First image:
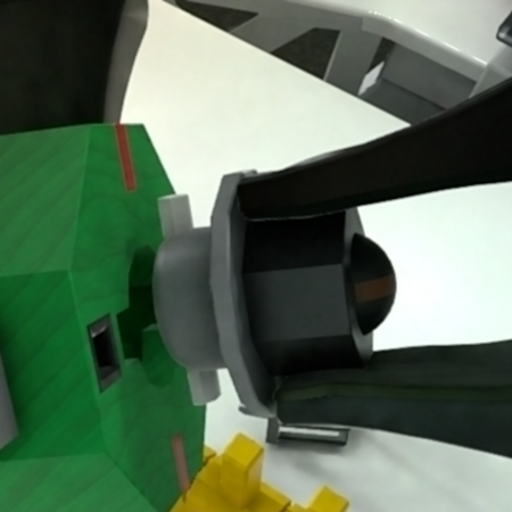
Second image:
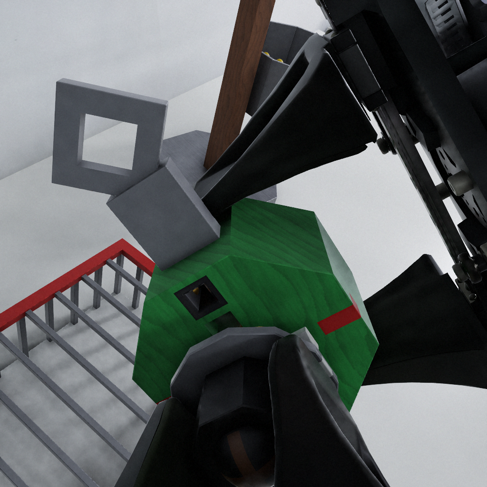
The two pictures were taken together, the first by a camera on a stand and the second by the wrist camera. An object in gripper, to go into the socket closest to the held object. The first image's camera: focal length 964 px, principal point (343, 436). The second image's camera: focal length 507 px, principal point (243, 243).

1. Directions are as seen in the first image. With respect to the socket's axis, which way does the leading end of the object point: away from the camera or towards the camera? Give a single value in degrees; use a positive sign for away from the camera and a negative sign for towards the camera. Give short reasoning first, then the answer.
If it were straight, the object would be seen about 73° from end-on
It's seen about 70° from end-on
Its rear end leans 73 - 70 = 3° towards the camera, so its leading end points away from the camera
Answer: +3
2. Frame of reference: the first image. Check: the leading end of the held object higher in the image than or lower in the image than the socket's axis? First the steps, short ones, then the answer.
Leading end at (176, 302), socket at (153, 317)
Gap along the axis ≈ 5.8 mm
Pushed straight in, it lands at (143, 305)
Its miss has a component of 13.1 px up in the image
Scale that way ≈ 5.81 px/mm
Offset = 13.1 / 5.81 = 2.3 mm
Answer: higher
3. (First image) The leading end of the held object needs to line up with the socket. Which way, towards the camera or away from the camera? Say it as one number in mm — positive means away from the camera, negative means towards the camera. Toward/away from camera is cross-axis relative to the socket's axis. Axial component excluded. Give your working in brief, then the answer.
The first image: leading end at (176, 302), socket at (153, 317)
The second image: leading end at (254, 361), socket at (253, 362)
Let g be the gap along the axis, d the offset away from the first image's camera, and s the offset downward in the first image
s ≈ -2.3 mm
In the first image it looks 4.1 mm out along the axis: 0.95 g + 0.31 d = 4.1
In the second image it looks -0.1 mm out along the axis: 0.66 g + 0.7 d + 0.27 s = -0.1
Solving: g = 5.9 mm, d = -4.8 mm
Answer: +4.8
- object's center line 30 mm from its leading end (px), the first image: (348, 285)
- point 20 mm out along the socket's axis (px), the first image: (264, 306)
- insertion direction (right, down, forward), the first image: [-0.99, 0.08, 0.13]
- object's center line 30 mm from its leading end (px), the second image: (254, 448)
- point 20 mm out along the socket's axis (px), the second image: (255, 416)
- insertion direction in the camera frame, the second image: [-0.01, -0.47, 0.88]
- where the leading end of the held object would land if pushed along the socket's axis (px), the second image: (254, 347)
